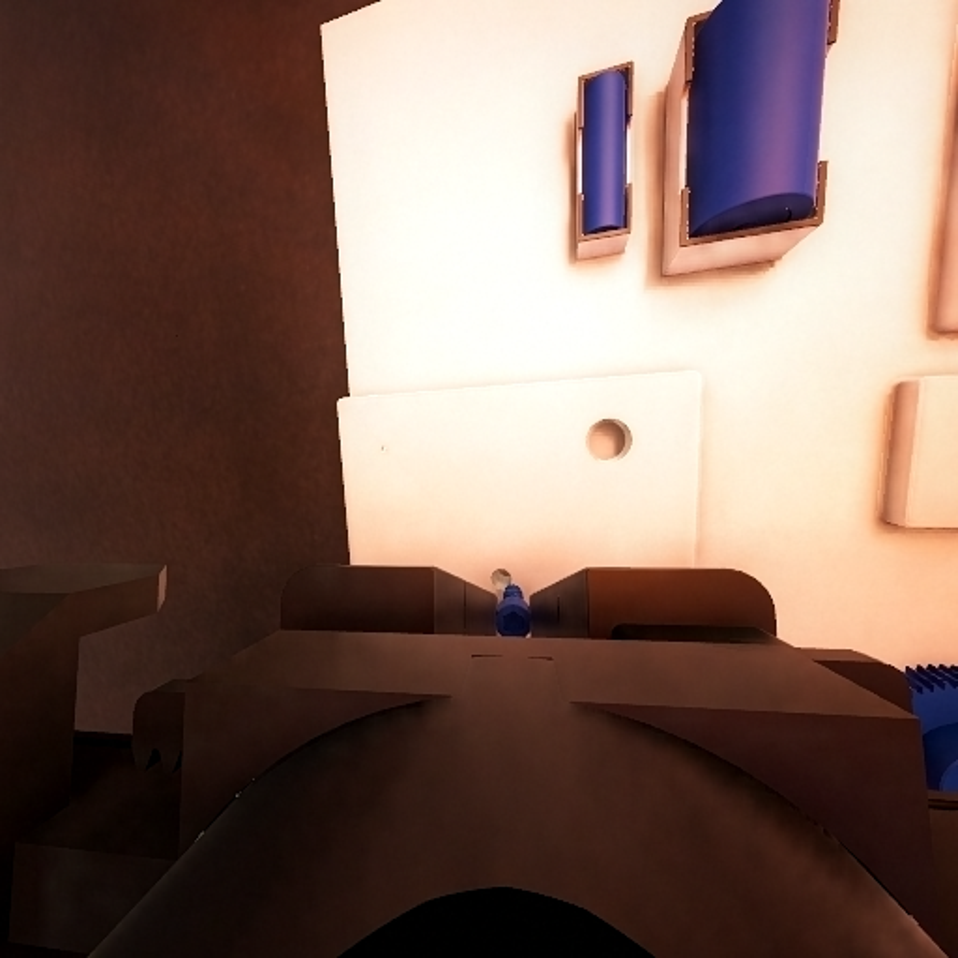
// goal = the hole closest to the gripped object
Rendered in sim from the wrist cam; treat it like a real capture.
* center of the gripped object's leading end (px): x=513, y=593
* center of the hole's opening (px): x=501, y=579
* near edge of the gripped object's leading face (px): x=516, y=584
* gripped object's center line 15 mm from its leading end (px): x=513, y=607
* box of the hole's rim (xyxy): [491, 569, 511, 589]
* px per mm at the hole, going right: 2.3
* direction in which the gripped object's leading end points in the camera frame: [0.10, 0.00, 1.00]
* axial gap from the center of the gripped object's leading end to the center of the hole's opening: 4 mm
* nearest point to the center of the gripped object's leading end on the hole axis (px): x=499, y=582
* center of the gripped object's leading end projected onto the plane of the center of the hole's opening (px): x=514, y=590
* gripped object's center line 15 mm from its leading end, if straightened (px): x=507, y=611
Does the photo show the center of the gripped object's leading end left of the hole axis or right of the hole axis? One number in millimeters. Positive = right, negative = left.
7
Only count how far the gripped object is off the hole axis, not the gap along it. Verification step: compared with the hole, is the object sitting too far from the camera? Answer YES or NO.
YES
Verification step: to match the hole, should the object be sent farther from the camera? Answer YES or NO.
NO
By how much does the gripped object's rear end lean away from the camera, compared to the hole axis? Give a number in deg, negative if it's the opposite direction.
-9
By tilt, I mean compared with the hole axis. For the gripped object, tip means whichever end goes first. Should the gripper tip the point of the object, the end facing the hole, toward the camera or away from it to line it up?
Toward the camera
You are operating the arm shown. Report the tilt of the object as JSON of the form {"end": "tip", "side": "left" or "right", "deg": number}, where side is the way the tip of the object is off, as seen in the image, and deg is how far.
{"end": "tip", "side": "left", "deg": 6}
